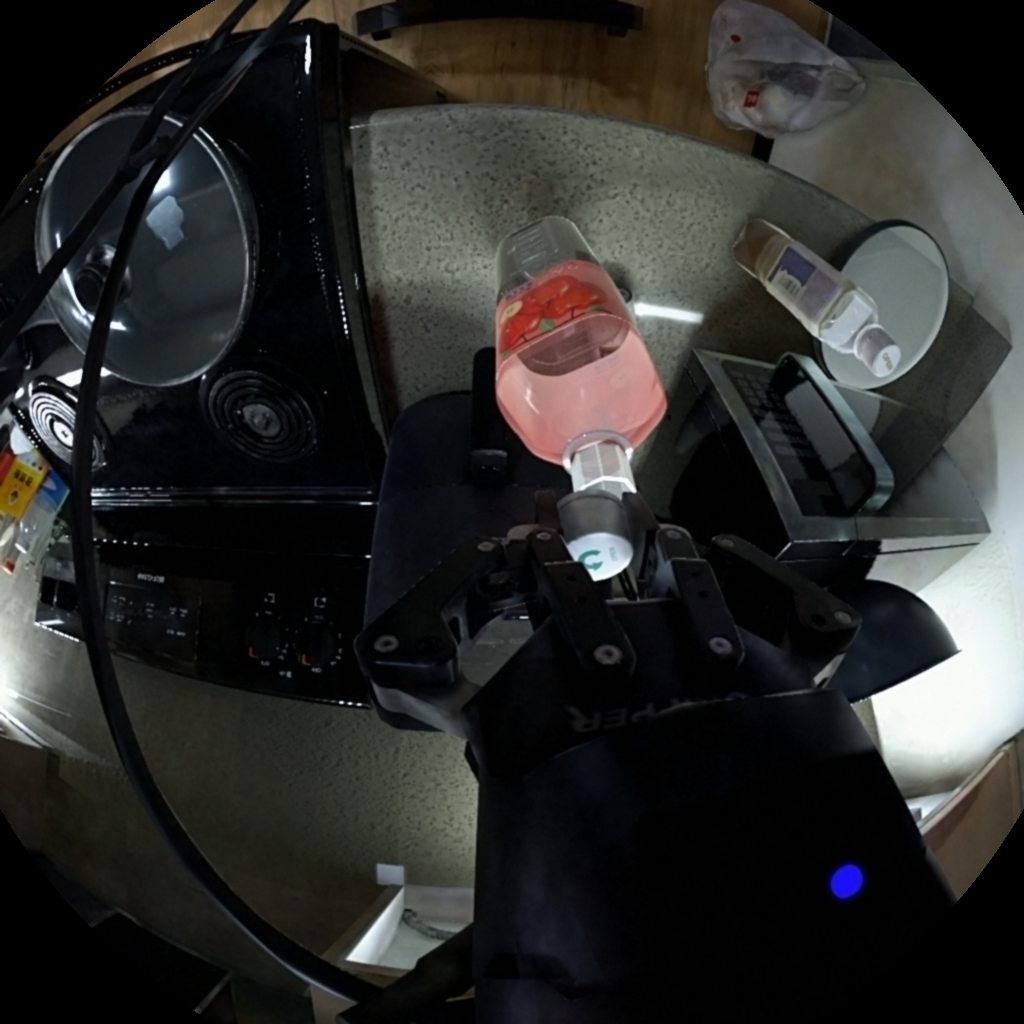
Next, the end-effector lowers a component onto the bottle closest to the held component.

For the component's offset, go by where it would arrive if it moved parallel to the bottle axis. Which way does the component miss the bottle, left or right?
left

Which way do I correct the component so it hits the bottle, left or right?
right

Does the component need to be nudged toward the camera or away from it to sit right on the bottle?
Toward it

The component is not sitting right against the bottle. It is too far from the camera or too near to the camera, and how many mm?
Too far from the camera, by 3 mm.

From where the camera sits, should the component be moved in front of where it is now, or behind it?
in front

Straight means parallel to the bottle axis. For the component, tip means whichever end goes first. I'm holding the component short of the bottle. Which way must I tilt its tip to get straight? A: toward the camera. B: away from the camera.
A
